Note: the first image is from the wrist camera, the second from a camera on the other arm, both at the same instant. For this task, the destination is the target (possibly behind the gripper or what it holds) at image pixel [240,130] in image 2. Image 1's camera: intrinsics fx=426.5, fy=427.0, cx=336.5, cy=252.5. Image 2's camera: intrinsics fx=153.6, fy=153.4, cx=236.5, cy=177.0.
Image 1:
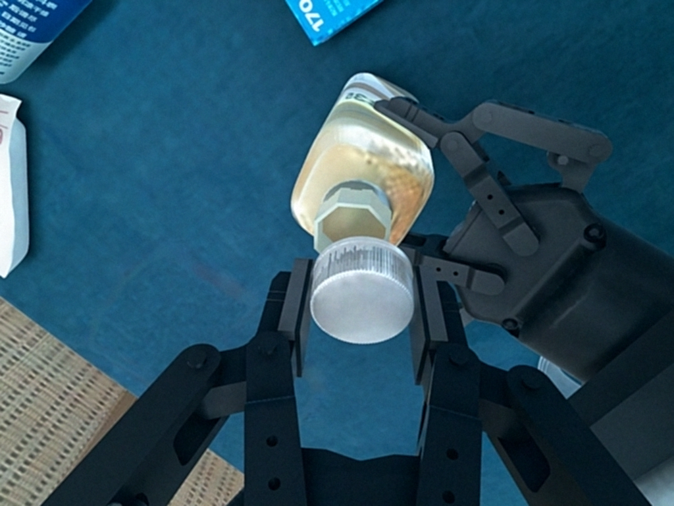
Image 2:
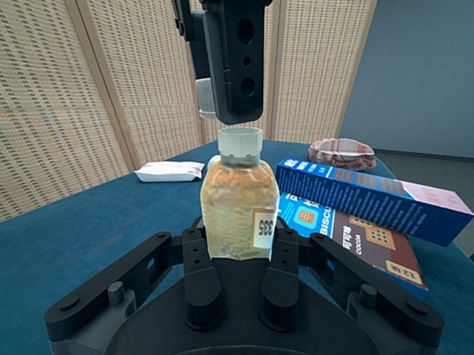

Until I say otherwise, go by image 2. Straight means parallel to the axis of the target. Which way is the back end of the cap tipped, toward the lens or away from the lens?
Toward the lens
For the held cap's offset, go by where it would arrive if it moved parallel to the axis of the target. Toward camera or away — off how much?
9 mm toward the camera.
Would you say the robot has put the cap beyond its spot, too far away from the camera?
No
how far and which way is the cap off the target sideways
6 mm left
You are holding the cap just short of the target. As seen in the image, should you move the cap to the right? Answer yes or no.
Yes
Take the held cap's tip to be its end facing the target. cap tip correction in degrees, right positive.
-4.9
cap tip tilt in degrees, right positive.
4.9
